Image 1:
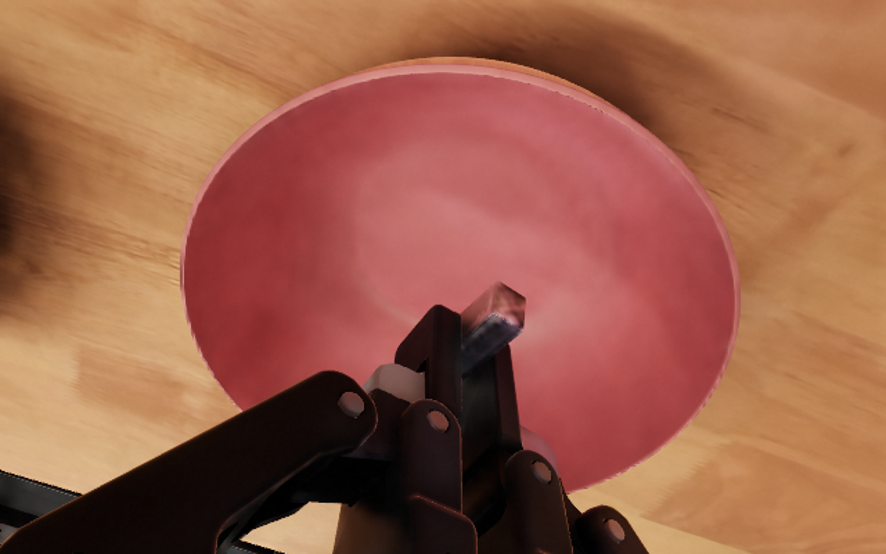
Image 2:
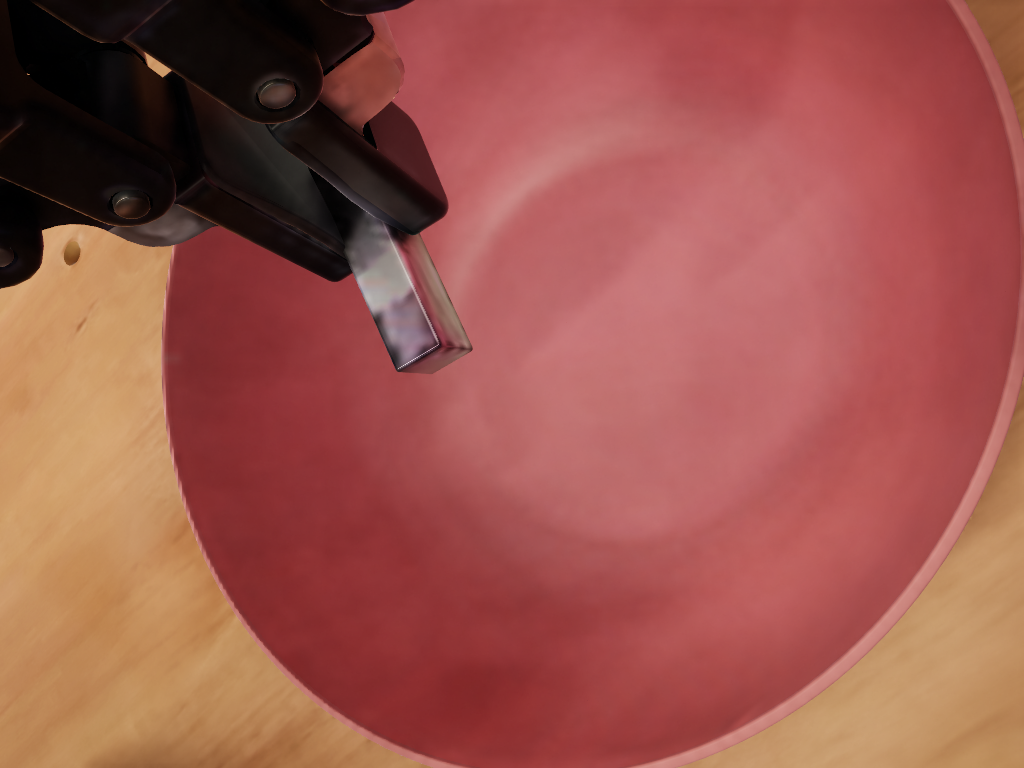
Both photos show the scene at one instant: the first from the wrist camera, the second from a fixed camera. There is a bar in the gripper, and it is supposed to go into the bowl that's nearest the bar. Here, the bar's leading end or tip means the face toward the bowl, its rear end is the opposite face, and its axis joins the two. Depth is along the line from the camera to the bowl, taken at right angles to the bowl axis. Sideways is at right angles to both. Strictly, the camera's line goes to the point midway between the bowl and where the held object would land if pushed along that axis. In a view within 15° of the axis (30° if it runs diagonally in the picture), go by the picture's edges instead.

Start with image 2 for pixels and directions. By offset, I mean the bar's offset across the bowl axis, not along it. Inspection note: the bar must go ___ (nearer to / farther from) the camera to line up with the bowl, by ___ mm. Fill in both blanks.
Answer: Nearer to, 15.1 mm
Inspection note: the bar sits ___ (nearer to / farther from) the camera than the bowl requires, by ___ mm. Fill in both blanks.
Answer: Farther from, 15.1 mm
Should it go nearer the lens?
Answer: Yes
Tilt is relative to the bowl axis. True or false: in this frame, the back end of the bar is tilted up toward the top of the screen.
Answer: False
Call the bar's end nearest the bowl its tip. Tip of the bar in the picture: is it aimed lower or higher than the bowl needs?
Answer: higher
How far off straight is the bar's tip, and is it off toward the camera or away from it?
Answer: 7°, away from the camera
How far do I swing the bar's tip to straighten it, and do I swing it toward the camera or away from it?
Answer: 7°, toward the camera
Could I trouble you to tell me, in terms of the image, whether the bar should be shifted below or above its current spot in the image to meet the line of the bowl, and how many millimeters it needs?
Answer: Below, 2.5 mm
